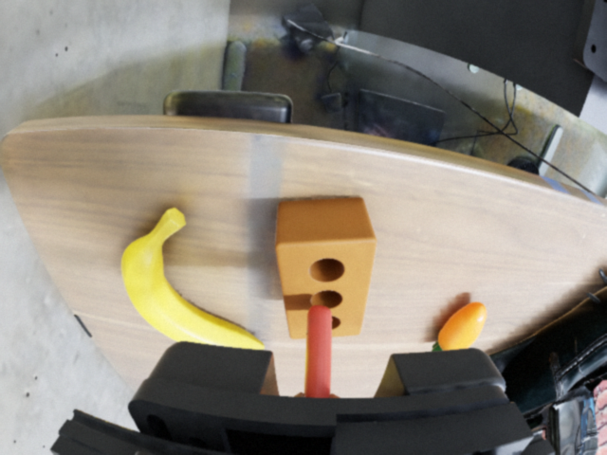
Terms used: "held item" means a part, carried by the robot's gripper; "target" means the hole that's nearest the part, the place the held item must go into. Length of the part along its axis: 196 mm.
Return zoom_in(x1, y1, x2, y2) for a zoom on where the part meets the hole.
zoom_in(240, 250, 390, 400)
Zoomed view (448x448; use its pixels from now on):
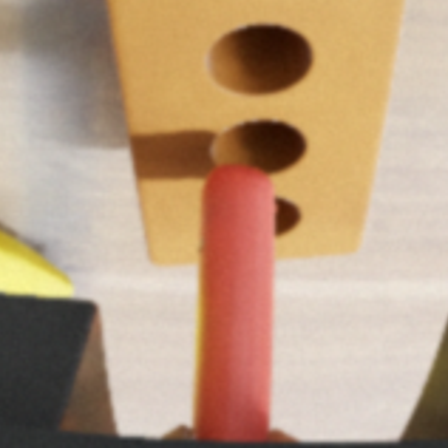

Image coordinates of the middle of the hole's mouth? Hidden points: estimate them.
[258, 149]

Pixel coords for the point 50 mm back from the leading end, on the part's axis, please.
[210, 399]

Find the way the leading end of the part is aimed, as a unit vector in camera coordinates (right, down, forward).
[0.13, -0.64, 0.76]

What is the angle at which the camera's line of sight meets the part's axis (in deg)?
55.4°

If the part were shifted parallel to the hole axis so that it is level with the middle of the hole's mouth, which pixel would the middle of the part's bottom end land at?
[236, 151]

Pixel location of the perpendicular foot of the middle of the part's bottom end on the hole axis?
[260, 172]

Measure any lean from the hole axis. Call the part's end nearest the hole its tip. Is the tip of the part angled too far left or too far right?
Too far right

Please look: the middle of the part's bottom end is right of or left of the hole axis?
Left

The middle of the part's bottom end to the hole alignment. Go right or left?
Right

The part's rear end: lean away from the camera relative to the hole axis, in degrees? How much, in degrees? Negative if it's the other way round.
0.1
